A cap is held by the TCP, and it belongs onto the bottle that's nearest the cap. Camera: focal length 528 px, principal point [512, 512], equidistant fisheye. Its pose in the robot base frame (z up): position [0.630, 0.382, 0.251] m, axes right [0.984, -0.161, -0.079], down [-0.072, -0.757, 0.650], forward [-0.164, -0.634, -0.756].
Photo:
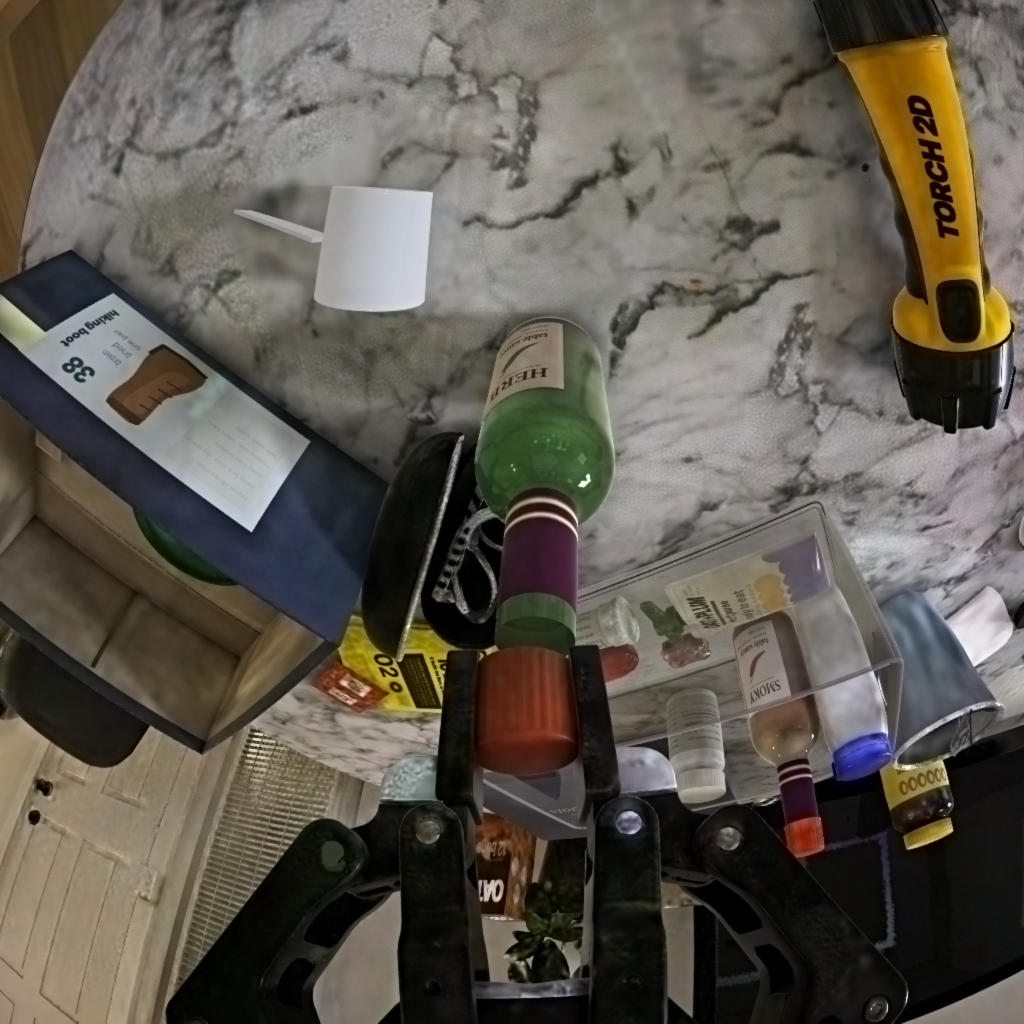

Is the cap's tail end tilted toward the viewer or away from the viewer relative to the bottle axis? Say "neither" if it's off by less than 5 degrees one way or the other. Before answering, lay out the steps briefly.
If it were straight, the cap would be seen about 58° from end-on
It's seen about 58° from end-on
Its tail end leans 58 - 58 = 0°
=> neither

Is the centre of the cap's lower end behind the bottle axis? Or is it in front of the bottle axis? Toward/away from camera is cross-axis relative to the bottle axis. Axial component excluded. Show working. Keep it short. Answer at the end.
Leading end at [523, 674], bottle at [534, 641]
Gap along the axis ≈ 10.8 mm
Pushed straight on, it lands at [526, 637]
Its miss has a component of 3.3 px toward the viewer
Scale that way ≈ 2.3 px/mm
Offset = 3.3 / 2.3 = 1.4 mm
=> in front

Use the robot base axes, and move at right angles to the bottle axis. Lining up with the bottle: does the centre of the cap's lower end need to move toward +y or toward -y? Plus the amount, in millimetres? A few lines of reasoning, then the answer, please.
Move to the right ≈ 2.2 mm, along [0.98, -0.18, 0.00]
Move away from the viewer ≈ 1.4 mm, along [-0.18, -0.98, 0.00]
y: 2.2 × -0.18 + 1.4 × -0.98 = -1.8 mm
=> 1.8 mm -y

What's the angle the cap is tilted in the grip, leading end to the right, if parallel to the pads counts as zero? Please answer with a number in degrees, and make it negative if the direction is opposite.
0

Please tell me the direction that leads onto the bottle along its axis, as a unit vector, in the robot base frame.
[0.00, 0.00, -1.00]

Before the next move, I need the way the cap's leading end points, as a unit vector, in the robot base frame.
[-0.09, 0.01, -1.00]

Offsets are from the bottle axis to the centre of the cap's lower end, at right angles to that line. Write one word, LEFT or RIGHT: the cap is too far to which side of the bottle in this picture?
LEFT

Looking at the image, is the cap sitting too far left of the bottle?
Yes
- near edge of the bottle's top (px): [536, 616]
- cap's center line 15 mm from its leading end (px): [525, 730]
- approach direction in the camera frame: [0.08, -0.65, 0.76]
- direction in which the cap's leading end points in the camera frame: [-0.01, -0.65, 0.76]
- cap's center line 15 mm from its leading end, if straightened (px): [518, 730]
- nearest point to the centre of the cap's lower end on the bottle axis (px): [532, 677]
